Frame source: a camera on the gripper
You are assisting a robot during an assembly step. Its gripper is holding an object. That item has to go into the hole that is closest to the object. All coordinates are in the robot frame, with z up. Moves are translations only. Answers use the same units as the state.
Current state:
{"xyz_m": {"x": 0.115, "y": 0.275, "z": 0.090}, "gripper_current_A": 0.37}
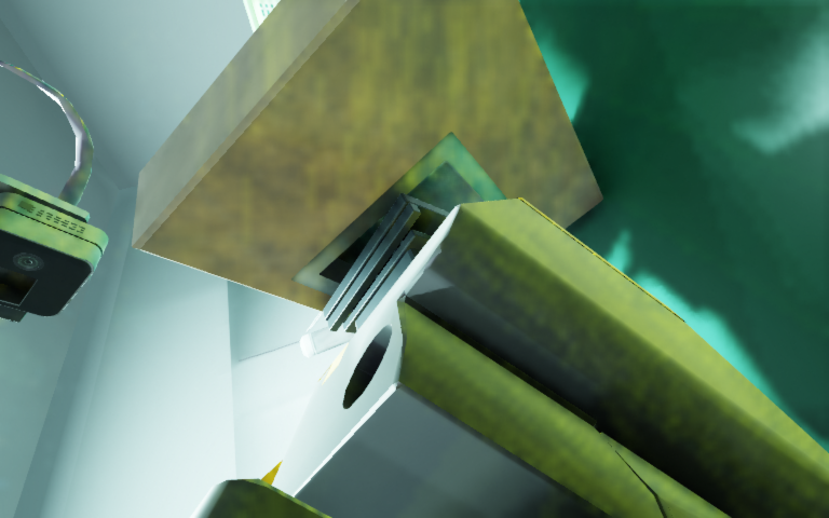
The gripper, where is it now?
{"x": 0.115, "y": 0.275, "z": 0.090}

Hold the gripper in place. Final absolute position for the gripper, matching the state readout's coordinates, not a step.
{"x": 0.115, "y": 0.275, "z": 0.090}
